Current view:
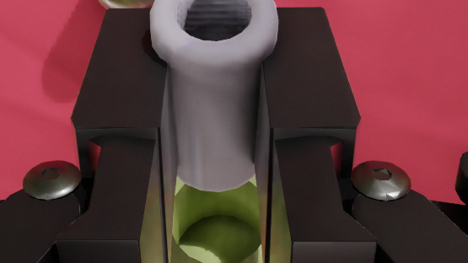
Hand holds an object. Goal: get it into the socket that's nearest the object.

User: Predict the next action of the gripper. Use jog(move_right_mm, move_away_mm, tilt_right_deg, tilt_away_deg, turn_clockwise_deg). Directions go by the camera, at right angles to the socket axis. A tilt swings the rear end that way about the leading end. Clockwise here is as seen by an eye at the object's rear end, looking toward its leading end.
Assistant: jog(0.2, -1.8, -1, -1, 0)
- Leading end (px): (215, 148)
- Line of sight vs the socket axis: 26°
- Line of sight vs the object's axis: 31°
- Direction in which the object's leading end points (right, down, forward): [0.03, 0.66, 0.75]
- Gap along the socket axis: 14.5 mm
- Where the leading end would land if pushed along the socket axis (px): (217, 203)
